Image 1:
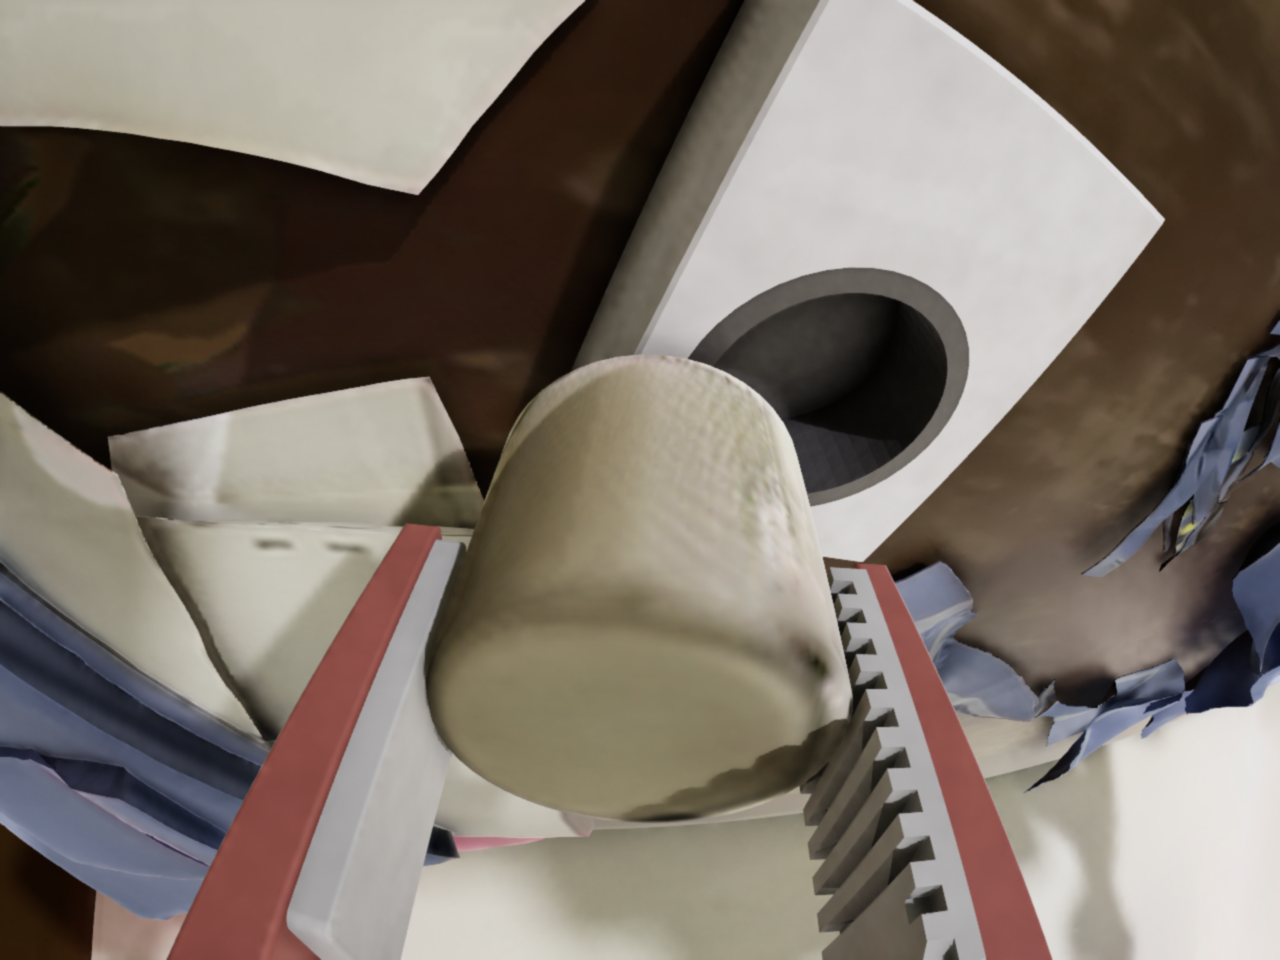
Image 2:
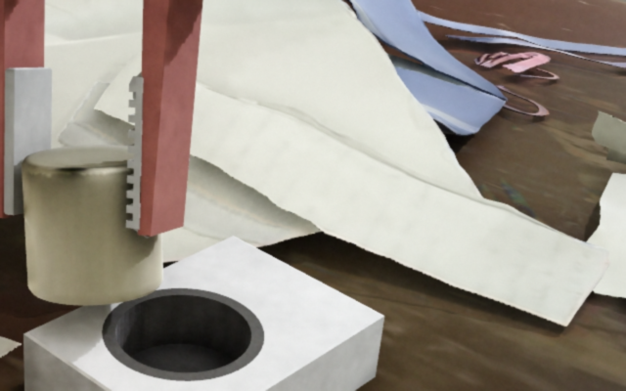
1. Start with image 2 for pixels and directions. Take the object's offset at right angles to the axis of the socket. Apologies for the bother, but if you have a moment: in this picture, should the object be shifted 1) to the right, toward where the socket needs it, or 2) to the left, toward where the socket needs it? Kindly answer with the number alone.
1
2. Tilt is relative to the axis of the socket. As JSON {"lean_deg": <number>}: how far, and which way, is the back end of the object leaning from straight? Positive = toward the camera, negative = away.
{"lean_deg": -14}
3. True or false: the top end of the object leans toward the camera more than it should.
False
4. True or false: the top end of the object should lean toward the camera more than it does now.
True
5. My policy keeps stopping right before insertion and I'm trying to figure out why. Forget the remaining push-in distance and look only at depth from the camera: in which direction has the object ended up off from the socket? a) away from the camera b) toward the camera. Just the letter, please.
a
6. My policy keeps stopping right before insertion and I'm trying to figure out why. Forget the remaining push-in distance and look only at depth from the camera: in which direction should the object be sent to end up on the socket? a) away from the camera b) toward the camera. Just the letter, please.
b
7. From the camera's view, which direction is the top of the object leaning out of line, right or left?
Left
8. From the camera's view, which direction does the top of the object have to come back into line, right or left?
Right
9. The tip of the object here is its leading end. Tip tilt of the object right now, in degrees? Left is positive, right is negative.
-4°
